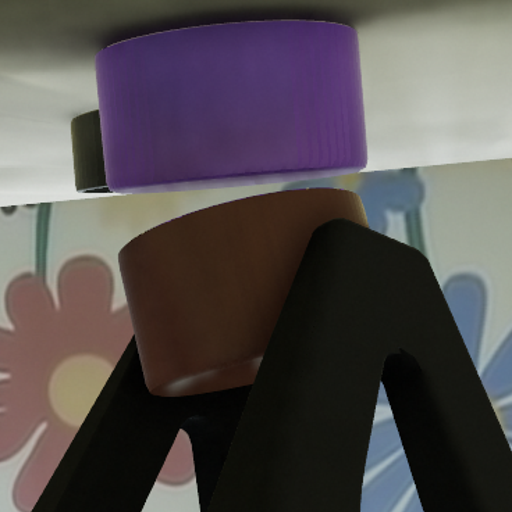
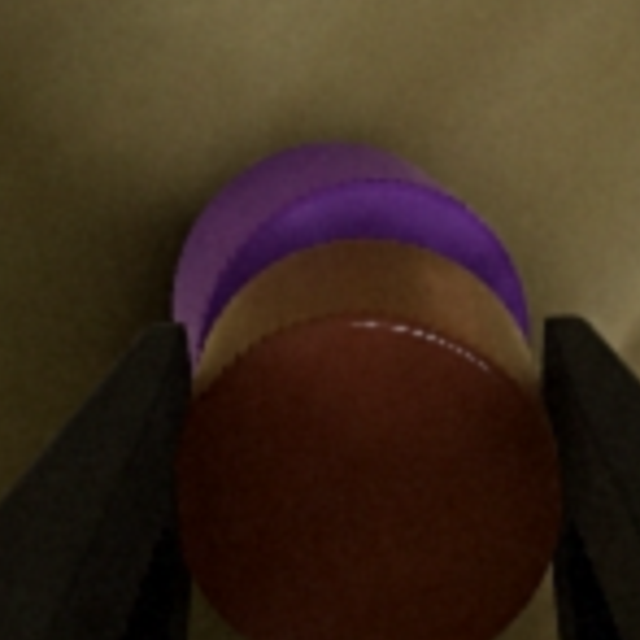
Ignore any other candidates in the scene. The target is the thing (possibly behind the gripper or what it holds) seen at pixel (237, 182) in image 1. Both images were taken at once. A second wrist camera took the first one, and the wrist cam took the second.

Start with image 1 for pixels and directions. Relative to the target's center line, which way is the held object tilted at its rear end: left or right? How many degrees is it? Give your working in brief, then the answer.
Leading end at (239, 229)
10 mm back along its center line: (259, 311)
If it were straight, that would be at (246, 313)
The difference has a component of 12.7 px right
At about 8.54 px/mm, that's 12.7 / 8.54 = 1.5 mm
Its rear end leans asin(1.5 / 10) = 9° that way, so its leading end points left
So: Right, 9°

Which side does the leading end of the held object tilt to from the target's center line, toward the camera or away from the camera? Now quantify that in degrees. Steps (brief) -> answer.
If it were straight, the held object would be seen about 90° from end-on
It's seen about 77° from end-on
Its rear end leans 90 - 77 = 13° toward the camera, so its leading end points away from the camera
So: Away, 13°

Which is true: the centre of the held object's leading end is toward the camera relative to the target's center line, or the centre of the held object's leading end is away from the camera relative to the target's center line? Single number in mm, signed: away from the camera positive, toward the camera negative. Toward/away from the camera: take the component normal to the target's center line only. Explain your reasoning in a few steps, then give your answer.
Image 1: leading end at (239, 229), target at (237, 182)
Image 2: leading end at (366, 402), target at (369, 351)
Let g be the gap along the axis, d the offset away from image 1's camera, and s the offset to the right in image 1
s ≈ -0.3 mm
In image 1 it looks 5.6 mm out along the axis: 1.0 g + 0.04 d = 5.6
In image 2 it looks -2.9 mm across the axis (right is positive): 0.99 d - 0.15 s = -2.9
Solving: g = 5.7 mm, d = -3.0 mm
So: -3.0

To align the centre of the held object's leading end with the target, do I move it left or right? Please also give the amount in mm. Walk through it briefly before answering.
Leading end at (239, 229), target at (237, 182)
Gap along the axis ≈ 5.7 mm
Pushed straight on, it lands at (235, 181)
Its miss has a component of 2.6 px left
Scale that way ≈ 8.39 px/mm
Offset = 2.6 / 8.39 = 0.3 mm
So: Right, 0.3 mm
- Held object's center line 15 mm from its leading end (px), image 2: (365, 492)
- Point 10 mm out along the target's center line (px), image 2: (402, 394)
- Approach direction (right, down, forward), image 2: [-0.23, -0.08, 0.97]
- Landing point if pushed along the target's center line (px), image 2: (349, 377)
